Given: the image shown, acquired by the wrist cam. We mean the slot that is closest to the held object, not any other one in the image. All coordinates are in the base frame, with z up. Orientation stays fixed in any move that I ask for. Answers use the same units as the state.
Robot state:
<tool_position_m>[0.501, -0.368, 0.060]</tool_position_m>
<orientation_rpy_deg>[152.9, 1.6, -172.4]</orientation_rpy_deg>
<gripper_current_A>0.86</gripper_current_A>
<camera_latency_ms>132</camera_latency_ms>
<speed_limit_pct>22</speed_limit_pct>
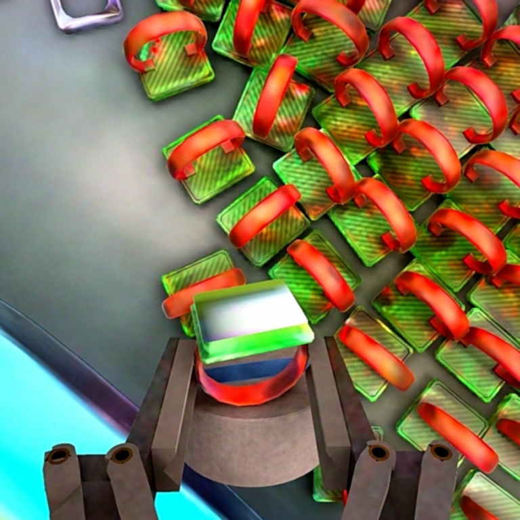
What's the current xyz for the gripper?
[0.501, -0.368, 0.060]
